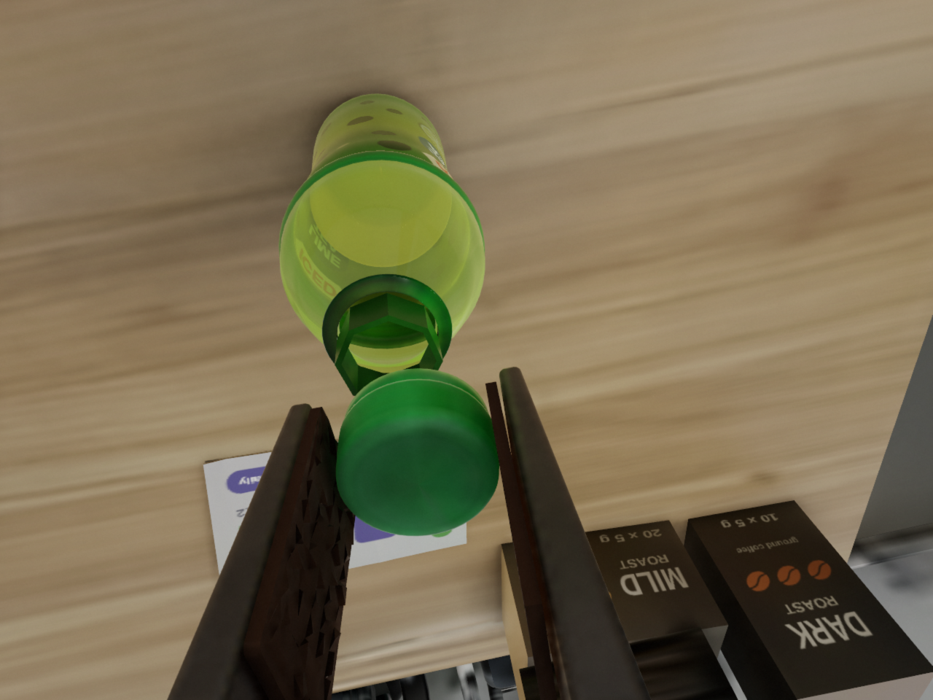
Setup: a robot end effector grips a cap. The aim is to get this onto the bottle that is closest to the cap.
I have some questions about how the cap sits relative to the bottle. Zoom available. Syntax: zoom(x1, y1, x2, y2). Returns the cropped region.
zoom(280, 280, 520, 520)
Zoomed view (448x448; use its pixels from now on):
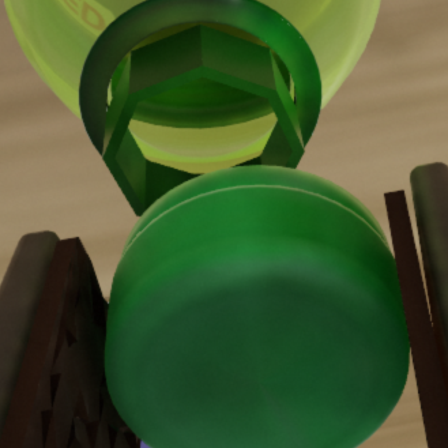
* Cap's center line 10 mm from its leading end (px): [258, 343]
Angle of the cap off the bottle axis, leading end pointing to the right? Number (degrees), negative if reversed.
3
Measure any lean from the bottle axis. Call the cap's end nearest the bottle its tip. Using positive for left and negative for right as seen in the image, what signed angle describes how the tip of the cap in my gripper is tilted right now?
-3°
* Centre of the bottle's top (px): [204, 154]
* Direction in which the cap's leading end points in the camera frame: [-0.08, -0.52, 0.85]
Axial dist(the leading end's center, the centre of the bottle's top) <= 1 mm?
No
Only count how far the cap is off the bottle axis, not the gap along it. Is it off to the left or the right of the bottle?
right
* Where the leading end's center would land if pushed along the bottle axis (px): [245, 161]
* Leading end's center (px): [257, 278]
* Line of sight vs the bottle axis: 33 degrees
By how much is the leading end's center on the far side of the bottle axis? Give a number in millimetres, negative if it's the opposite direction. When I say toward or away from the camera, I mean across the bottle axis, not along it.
1.4
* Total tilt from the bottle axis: 3 degrees
